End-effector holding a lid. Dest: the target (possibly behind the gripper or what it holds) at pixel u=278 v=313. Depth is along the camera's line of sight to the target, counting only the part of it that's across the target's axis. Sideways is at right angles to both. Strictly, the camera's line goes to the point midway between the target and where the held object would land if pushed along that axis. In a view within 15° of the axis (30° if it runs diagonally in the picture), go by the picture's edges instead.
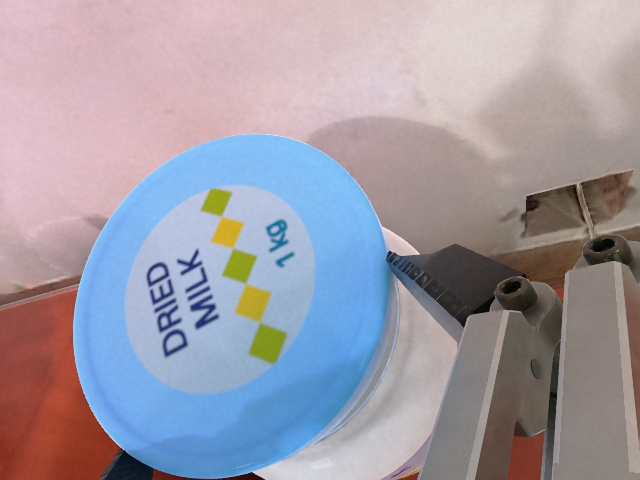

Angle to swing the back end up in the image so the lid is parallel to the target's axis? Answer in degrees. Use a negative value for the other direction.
3
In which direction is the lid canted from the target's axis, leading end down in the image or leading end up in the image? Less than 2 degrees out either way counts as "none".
up
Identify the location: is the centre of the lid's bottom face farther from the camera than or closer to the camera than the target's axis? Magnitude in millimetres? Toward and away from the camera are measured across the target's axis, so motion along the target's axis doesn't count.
farther, 0.3 mm
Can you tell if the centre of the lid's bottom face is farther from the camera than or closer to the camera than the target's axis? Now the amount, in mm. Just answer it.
farther, 0.3 mm
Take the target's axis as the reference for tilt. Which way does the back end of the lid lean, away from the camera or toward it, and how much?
Toward the camera, 11 degrees.
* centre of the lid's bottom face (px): (236,289)
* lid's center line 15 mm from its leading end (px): (215,280)
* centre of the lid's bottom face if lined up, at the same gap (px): (237,288)
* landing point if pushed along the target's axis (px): (277,314)
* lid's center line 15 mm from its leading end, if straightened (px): (211,275)
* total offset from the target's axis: 0.7 mm
